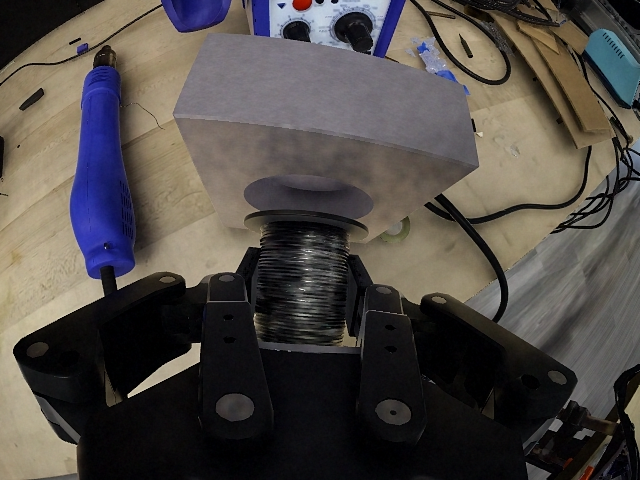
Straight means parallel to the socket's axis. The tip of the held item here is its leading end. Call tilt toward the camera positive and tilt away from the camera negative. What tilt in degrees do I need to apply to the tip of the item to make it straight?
-3°

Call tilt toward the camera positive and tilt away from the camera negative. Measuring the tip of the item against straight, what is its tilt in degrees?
+3°

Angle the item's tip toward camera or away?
away
